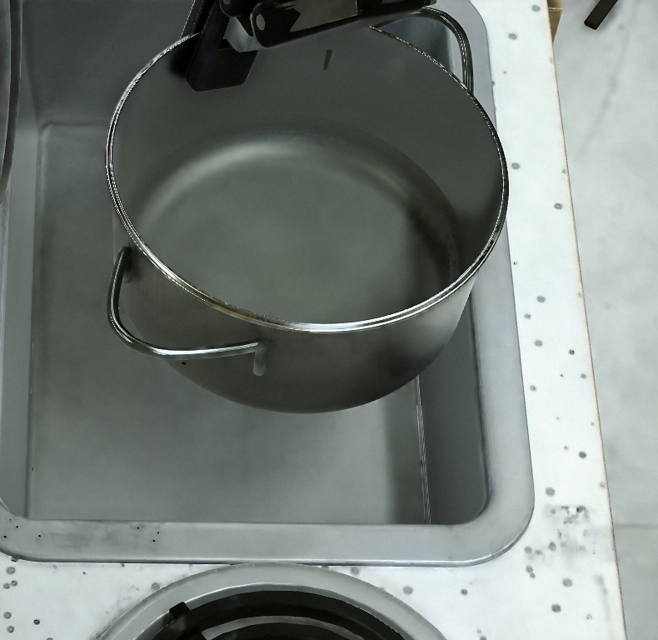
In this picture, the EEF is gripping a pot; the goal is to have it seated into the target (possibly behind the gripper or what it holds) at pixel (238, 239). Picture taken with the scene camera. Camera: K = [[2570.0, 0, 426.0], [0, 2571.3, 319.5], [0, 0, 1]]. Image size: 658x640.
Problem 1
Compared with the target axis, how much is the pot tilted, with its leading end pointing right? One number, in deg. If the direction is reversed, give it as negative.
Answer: 0
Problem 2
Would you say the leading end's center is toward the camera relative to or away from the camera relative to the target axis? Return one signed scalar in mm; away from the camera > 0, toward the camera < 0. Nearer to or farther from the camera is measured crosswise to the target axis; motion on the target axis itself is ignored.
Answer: -20.3
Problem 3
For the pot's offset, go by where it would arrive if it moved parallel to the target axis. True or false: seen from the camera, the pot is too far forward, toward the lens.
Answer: True
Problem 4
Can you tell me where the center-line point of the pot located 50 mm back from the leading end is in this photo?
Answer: (305, 187)
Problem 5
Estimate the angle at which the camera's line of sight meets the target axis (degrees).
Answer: 37°
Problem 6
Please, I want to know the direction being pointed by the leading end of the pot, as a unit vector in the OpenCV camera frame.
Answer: [-0.15, 0.58, 0.80]
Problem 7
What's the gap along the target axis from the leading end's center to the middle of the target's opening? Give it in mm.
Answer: 8.9 mm
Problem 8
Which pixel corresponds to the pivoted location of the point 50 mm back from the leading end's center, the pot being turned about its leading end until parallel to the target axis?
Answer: (304, 187)
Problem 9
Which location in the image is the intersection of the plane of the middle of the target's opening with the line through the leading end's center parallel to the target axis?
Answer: (286, 294)
